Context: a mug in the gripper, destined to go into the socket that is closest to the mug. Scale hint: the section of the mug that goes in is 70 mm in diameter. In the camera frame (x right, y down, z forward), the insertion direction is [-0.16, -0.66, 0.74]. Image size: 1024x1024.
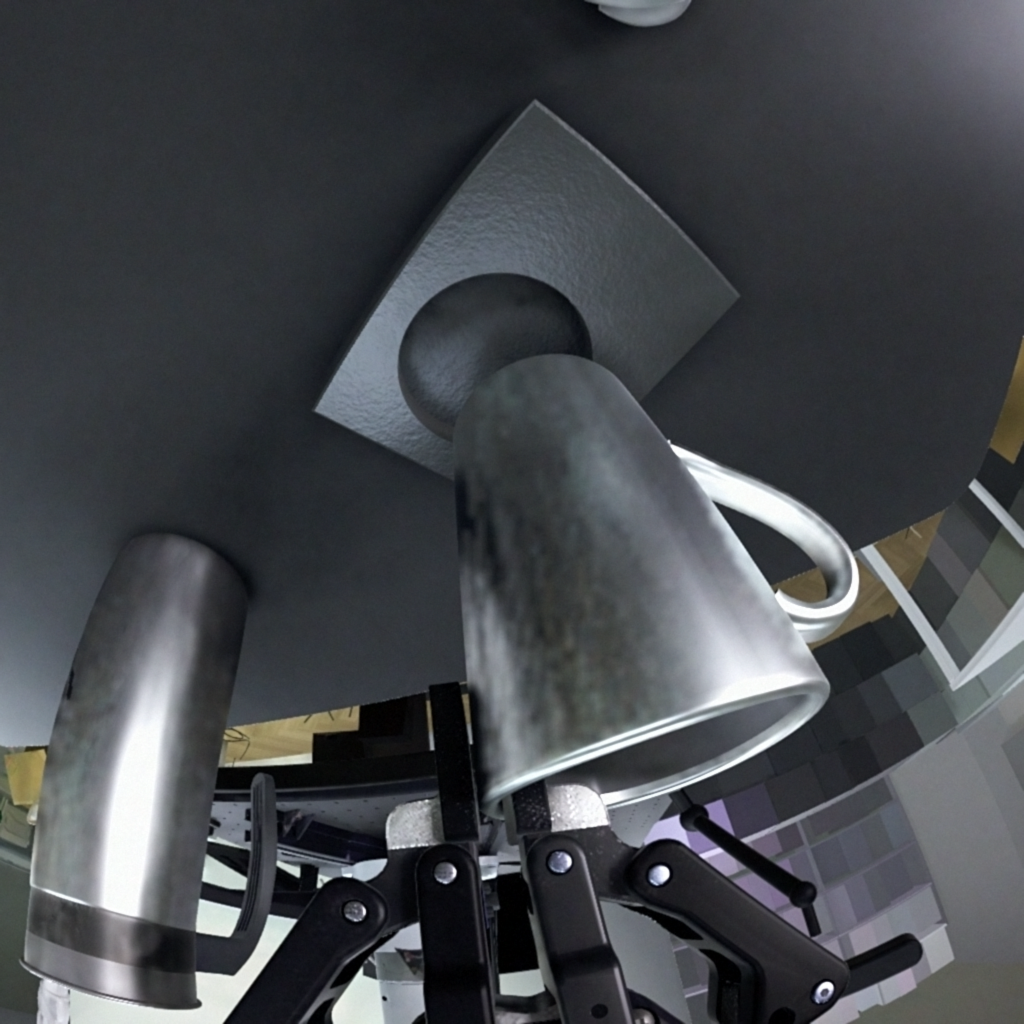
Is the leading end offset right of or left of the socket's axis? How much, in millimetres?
right, 8.1 mm
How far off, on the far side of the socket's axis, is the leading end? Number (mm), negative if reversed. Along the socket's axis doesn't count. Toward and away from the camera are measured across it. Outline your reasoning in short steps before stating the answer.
Leading end at [543, 431], socket at [497, 368]
Gap along the axis ≈ 8.2 mm
Pushed straight in, it lands at [539, 420]
Its miss has a component of 63.5 px farther from the camera
Scale that way ≈ 2.31 px/mm
Offset = 63.5 / 2.31 = 27.5 mm
Answer: 27.5
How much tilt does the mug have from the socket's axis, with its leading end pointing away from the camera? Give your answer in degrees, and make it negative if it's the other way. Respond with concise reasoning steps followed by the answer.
Leading end at [543, 431]
50 mm back along its center line: [580, 531]
If it were straight, that would be at [577, 521]
The difference has a component of 10.5 px farther from the camera
At about 2.28 px/mm, that's 10.5 / 2.28 = 4.6 mm
Its back end leans asin(4.6 / 50) = 5° that way, so its leading end points closer to the camera
Answer: -5
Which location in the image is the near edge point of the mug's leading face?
[518, 358]
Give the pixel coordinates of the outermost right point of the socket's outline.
[590, 336]
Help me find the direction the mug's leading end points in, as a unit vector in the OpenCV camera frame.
[-0.18, -0.72, 0.67]
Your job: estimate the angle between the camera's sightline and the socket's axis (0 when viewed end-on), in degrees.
26 degrees
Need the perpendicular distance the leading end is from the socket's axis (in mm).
28.6 mm
